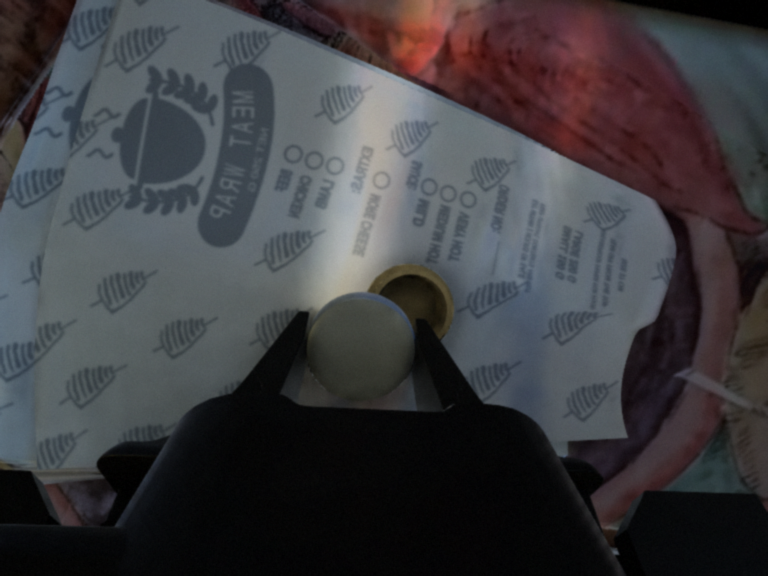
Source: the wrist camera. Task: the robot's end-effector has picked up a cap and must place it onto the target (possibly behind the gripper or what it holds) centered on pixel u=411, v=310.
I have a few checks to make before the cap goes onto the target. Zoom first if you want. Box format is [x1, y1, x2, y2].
[210, 170, 490, 450]
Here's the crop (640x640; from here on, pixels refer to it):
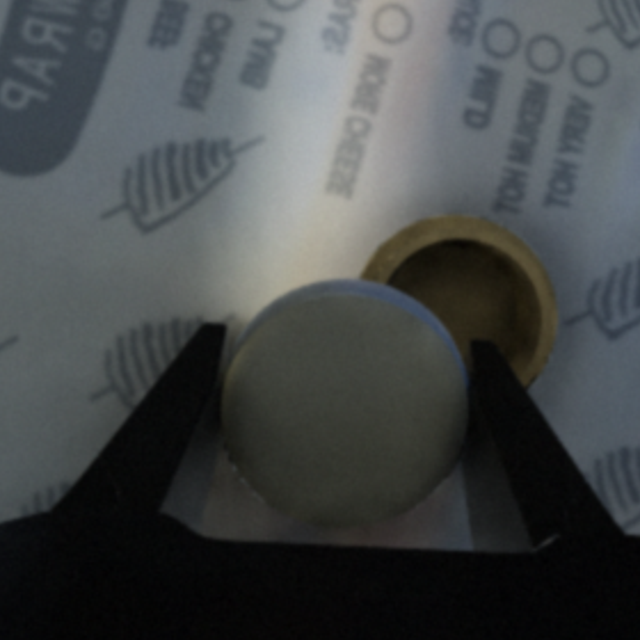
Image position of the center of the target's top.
[459, 321]
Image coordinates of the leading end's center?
[345, 396]
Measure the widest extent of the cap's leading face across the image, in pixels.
244
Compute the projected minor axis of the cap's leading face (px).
229
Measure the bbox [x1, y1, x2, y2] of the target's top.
[365, 226, 553, 415]
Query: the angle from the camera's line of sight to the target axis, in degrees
8
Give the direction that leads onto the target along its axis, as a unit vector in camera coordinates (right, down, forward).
[-0.04, -0.03, 1.00]
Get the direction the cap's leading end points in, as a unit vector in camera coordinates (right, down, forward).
[-0.06, -0.23, 0.97]
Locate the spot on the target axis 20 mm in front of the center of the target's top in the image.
[472, 332]
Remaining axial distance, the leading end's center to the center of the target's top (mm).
Hard to tell from nearly end-on: about 7 to 26 mm. A side view would help.
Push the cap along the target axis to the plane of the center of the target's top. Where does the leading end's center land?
[346, 381]
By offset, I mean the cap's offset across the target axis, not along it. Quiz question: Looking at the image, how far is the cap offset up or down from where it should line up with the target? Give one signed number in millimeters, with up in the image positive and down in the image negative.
-10.6 mm
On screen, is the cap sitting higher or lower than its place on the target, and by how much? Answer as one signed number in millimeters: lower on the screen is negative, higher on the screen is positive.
-10.6 mm
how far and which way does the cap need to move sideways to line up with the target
20.2 mm right
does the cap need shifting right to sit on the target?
yes
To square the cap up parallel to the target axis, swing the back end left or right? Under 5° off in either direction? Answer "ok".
ok
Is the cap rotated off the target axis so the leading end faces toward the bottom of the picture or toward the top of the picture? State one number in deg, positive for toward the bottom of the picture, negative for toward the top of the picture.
-11
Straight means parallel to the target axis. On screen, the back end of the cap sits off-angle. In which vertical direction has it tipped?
Down
